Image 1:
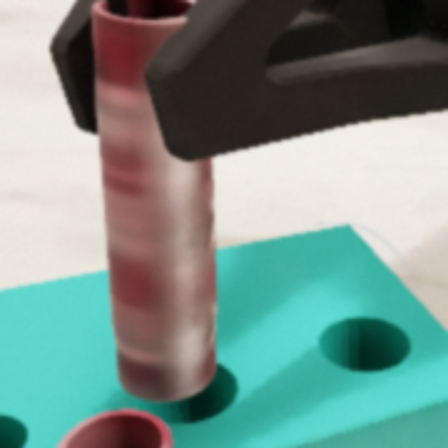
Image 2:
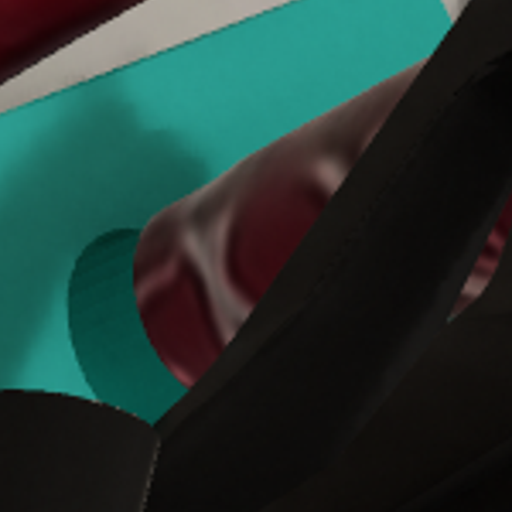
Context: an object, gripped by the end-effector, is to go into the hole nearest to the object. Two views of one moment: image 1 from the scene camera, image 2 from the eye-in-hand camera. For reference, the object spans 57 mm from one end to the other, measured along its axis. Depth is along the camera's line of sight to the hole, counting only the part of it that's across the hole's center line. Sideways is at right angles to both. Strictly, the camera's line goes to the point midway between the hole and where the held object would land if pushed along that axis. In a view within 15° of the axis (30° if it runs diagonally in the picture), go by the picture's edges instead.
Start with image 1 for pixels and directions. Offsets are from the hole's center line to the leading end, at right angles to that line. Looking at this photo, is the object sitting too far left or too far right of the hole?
It's sitting too far left.
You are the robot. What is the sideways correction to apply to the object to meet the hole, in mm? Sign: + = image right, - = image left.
+2.4 mm
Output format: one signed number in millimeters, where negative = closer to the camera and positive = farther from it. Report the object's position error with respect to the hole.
-1.0
